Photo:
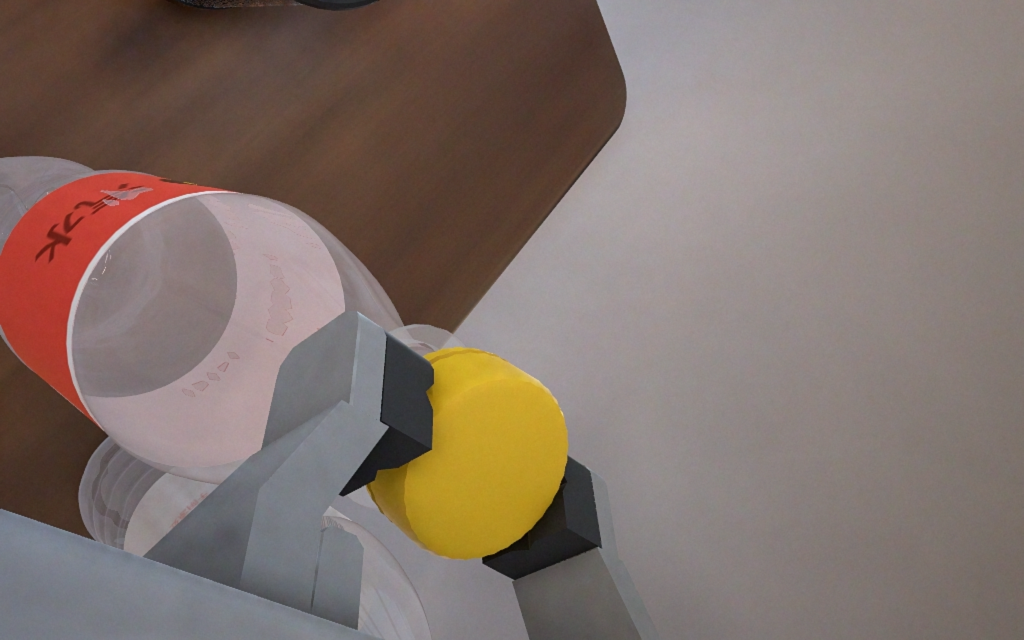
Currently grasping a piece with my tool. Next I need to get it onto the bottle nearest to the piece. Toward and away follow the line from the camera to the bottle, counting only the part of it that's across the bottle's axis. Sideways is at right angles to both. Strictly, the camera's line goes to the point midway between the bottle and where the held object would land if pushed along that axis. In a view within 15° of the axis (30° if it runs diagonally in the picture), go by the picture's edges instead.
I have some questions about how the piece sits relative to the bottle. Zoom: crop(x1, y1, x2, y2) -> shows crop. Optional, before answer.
crop(260, 270, 590, 600)
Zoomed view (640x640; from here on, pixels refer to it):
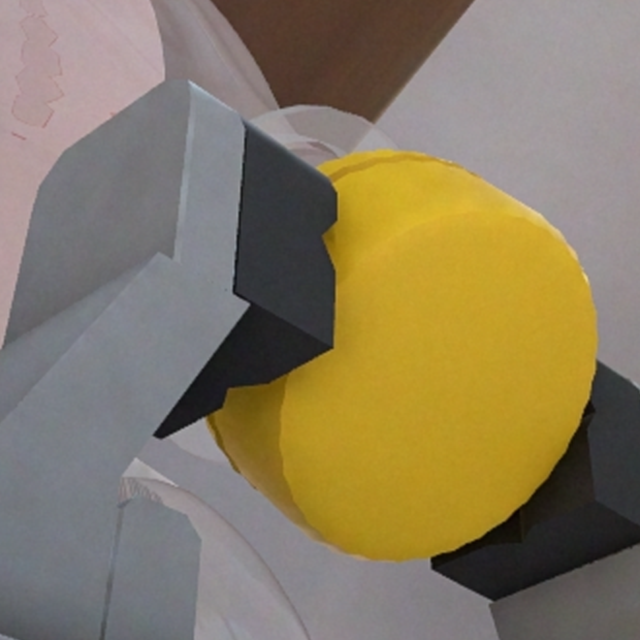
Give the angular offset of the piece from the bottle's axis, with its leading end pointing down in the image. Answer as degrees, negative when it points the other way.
-7
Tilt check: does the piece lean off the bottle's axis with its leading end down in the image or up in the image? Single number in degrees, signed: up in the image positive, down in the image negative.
+7
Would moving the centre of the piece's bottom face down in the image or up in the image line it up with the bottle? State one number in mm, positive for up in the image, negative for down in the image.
0.0
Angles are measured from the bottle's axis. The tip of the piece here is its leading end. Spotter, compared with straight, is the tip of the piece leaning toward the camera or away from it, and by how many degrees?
Away from the camera, 10°
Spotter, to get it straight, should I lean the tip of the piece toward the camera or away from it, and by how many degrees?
Toward the camera, 10°
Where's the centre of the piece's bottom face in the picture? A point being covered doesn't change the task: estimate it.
[362, 323]
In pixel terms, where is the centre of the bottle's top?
[297, 292]
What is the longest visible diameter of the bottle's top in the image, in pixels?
378 px
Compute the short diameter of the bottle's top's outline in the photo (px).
270 px
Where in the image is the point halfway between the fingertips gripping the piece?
[386, 273]
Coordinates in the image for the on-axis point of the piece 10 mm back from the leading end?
[422, 369]
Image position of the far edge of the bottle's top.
[409, 344]
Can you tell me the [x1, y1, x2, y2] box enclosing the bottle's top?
[138, 112, 432, 470]
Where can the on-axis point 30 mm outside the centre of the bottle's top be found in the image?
[548, 410]
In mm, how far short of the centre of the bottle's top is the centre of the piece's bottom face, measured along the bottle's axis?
8.8 mm
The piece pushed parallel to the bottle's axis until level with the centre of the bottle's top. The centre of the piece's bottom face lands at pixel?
[297, 292]
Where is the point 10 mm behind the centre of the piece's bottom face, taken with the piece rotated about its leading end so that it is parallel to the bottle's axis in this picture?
[444, 361]
